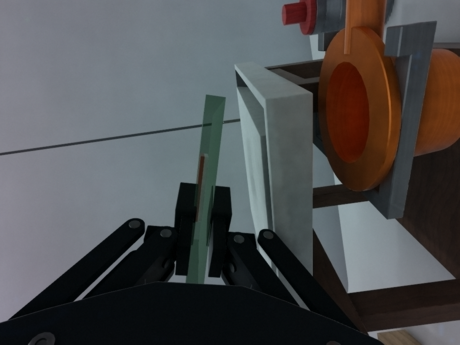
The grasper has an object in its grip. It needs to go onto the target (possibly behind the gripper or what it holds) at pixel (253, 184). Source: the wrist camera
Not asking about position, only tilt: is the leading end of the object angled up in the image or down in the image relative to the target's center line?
Down

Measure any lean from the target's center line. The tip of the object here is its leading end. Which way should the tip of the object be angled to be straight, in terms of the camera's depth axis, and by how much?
Toward the camera, 8.9°

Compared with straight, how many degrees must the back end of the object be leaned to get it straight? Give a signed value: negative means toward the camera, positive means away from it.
+8.9°

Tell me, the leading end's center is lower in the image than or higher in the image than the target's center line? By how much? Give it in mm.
Lower, 3.0 mm

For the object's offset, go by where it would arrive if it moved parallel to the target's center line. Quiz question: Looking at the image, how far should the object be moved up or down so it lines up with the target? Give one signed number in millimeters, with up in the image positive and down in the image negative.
+3.0 mm

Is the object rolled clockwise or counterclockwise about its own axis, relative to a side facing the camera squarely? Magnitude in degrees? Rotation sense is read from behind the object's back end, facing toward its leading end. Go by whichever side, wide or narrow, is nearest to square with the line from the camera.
Clockwise, 13.1°

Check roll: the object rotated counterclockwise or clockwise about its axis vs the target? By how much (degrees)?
Counterclockwise, 17.2°

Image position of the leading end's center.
(207, 195)

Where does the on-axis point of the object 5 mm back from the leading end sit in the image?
(198, 194)

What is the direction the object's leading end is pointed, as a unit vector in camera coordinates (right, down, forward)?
[0.99, 0.11, 0.12]

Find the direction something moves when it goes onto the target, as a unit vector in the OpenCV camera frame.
[0.99, -0.14, -0.01]

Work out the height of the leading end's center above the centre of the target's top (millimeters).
28.0 mm

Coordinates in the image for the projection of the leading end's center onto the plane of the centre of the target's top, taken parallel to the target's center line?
(257, 188)

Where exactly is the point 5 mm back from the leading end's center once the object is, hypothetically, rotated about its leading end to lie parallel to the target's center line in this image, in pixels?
(198, 196)

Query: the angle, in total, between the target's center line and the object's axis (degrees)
16.0°
